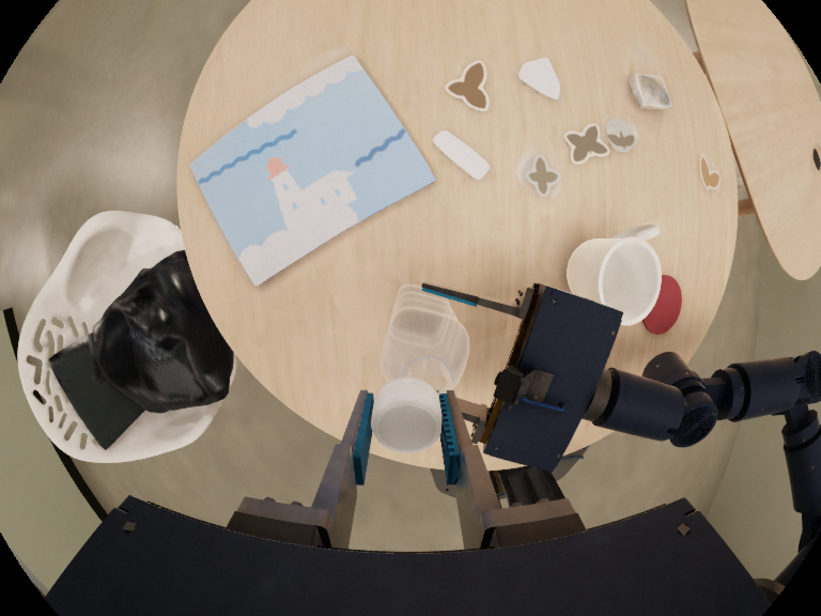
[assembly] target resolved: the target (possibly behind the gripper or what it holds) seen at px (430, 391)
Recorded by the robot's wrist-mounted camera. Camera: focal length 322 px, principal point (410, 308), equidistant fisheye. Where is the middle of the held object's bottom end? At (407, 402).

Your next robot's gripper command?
Tilt the held object's back end 4 degrees closer to the camera, pivoting on its leading end. Shift the held object 12.6 mm right and 5.4 mm farther from the camera. Then slide it straight on.
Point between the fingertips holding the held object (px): (406, 406)
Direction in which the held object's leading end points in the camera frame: [-0.01, -0.29, 0.96]
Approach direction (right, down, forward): [0.00, -0.21, 0.98]
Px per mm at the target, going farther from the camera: 1.5
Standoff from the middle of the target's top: 21.3 mm
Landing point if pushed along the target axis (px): (407, 384)
